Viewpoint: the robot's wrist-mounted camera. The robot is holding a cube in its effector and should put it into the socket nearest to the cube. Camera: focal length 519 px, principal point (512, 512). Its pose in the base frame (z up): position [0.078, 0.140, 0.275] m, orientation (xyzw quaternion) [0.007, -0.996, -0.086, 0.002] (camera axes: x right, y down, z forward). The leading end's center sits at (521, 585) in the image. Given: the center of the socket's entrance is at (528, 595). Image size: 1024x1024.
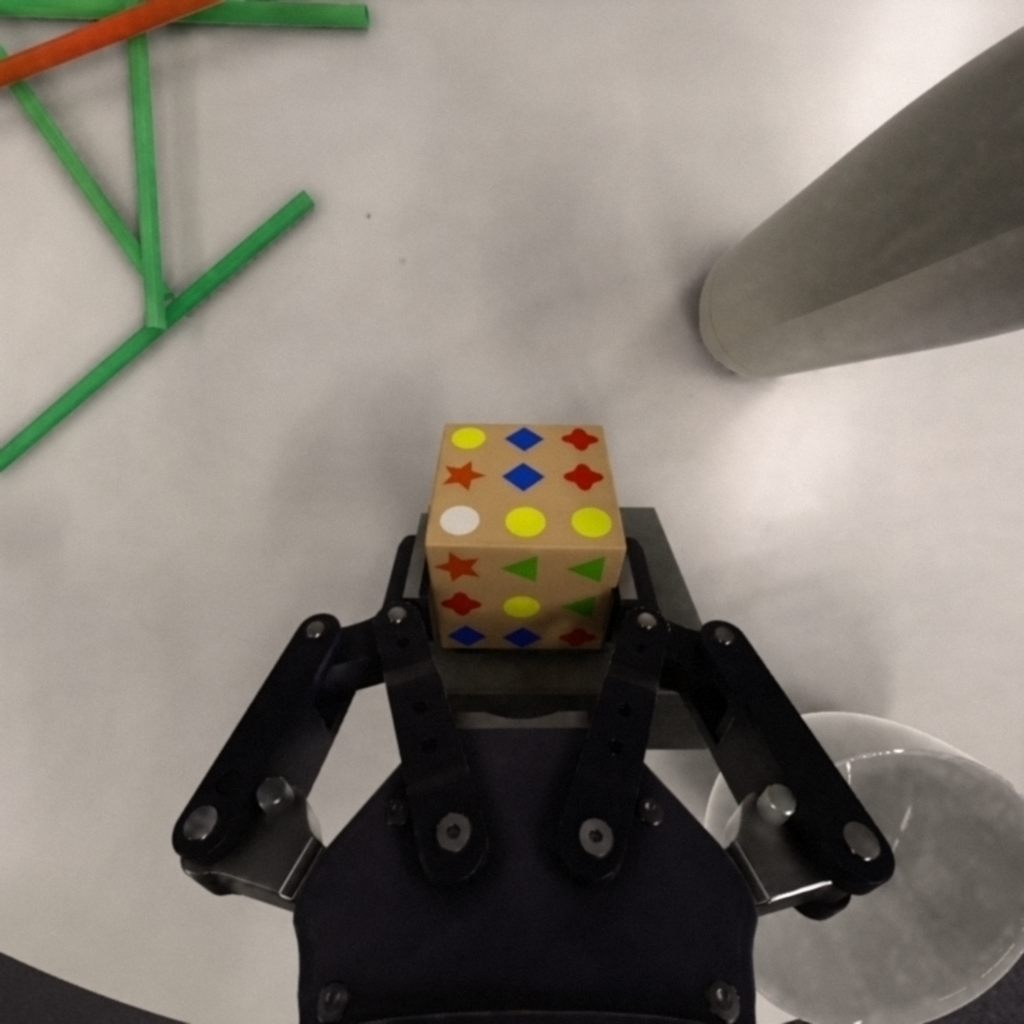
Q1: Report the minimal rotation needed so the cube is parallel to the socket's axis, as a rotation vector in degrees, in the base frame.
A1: [11, -1, -1]
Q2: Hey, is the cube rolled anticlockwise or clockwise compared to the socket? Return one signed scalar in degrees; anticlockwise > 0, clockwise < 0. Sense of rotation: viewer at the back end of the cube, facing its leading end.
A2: -1
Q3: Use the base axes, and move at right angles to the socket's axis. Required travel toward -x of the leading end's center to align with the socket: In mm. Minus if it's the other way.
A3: 3
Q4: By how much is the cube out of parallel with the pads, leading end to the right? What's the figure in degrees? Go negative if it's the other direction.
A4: 1
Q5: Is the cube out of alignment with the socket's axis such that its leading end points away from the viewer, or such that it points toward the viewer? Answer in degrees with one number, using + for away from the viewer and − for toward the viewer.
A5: 11
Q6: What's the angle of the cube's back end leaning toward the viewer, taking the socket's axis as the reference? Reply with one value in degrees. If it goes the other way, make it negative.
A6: 11
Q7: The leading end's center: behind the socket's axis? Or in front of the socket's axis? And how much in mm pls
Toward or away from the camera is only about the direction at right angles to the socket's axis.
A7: in front, 3 mm
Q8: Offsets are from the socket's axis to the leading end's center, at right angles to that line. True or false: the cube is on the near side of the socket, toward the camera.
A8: True
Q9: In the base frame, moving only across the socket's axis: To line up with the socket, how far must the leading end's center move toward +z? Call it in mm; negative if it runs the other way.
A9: -2
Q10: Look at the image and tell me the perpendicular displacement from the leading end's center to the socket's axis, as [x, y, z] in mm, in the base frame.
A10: [-3.1, -1.2, -2.4]
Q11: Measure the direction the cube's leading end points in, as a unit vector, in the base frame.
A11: [-0.02, 0.81, -0.59]
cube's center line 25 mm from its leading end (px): (521, 541)
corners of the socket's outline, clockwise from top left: (461, 547), (590, 548), (612, 653), (450, 653)
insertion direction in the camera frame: [-0.02, 0.81, 0.58]
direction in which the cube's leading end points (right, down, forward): [0.00, 0.69, 0.72]
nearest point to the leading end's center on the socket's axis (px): (529, 580)
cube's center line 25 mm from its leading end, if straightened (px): (523, 532)
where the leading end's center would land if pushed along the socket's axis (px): (520, 600)
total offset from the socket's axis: 4 mm
